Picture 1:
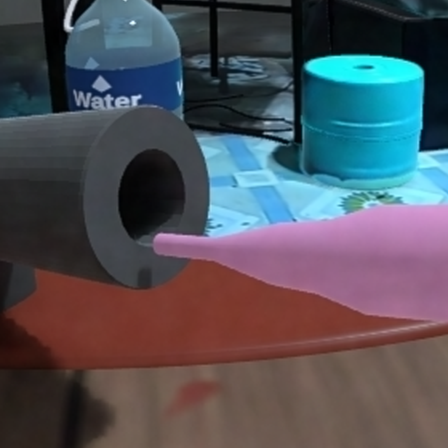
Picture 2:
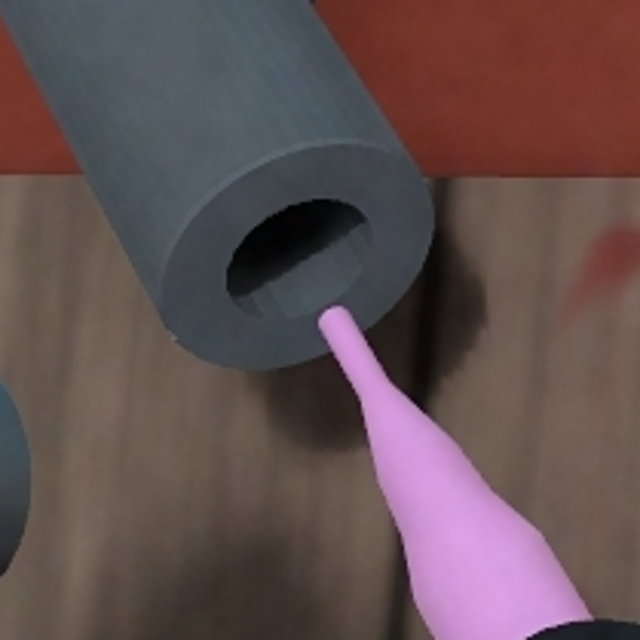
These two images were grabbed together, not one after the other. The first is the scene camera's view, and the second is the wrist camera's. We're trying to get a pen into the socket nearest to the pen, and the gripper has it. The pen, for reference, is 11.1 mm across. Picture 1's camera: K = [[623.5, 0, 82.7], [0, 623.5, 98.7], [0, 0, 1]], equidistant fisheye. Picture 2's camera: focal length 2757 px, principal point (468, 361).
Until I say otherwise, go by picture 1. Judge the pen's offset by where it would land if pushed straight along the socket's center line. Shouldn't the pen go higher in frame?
Yes

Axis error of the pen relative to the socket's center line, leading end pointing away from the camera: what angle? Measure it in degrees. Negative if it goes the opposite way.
0.4
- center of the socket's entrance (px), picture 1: (153, 197)
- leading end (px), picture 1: (160, 243)
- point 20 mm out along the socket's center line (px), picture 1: (282, 202)
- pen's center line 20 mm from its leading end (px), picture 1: (293, 254)
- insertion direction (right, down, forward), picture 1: [-0.65, 0.08, 0.76]
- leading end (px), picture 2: (333, 319)
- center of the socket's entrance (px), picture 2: (300, 260)
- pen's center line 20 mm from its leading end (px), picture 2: (428, 482)
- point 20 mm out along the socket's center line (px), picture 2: (396, 423)
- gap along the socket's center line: 2 mm
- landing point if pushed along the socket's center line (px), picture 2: (323, 301)
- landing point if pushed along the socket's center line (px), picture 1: (147, 242)

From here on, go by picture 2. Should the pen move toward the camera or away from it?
toward

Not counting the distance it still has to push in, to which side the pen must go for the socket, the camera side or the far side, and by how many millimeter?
To the camera side, 6 mm.
